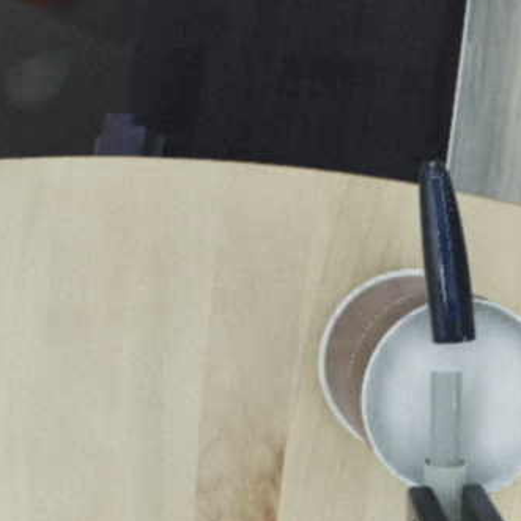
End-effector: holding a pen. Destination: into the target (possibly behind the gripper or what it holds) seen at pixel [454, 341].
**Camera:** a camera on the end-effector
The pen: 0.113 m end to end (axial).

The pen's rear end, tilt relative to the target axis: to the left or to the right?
Left
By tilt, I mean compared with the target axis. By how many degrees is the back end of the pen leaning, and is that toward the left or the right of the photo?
6°, toward the left.
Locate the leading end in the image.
x=446, y=369
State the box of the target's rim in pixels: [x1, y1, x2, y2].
[435, 339, 473, 343]
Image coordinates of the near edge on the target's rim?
x=454, y=343
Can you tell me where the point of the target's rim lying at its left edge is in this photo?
x=435, y=343
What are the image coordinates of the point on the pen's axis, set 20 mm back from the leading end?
x=445, y=439
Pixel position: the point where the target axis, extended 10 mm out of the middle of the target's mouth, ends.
x=457, y=377
